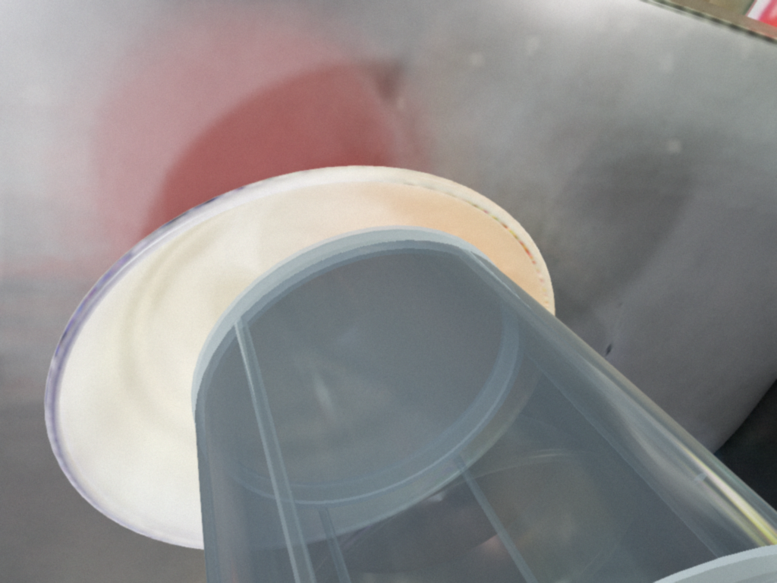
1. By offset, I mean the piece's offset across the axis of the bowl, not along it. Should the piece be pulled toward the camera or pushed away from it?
pushed
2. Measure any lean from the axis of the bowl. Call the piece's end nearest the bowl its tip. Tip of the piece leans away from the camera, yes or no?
Yes
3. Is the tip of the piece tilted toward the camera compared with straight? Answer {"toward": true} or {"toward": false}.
{"toward": false}
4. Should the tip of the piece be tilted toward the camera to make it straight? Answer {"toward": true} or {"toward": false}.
{"toward": true}
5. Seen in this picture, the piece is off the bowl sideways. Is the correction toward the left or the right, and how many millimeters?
Toward the left, 16.5 mm
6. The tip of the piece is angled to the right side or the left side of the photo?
It is angled to the left side.
